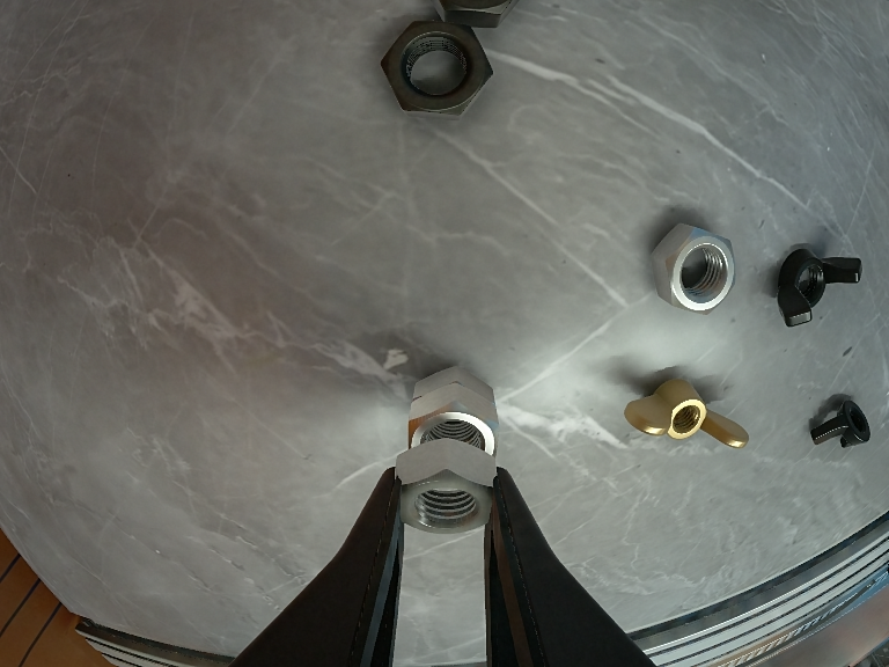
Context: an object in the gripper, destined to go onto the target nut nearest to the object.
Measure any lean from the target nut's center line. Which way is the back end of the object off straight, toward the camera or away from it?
Away from the camera, by 11°.

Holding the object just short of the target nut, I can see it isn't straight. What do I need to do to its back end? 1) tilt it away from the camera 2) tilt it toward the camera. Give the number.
2

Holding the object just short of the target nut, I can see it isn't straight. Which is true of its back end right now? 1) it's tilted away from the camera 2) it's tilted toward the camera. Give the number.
1

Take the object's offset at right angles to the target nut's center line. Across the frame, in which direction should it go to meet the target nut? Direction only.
right

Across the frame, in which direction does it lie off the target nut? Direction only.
left

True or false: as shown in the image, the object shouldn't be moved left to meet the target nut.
True

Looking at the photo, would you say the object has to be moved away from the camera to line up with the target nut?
No

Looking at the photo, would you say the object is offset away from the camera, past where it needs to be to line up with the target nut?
Yes
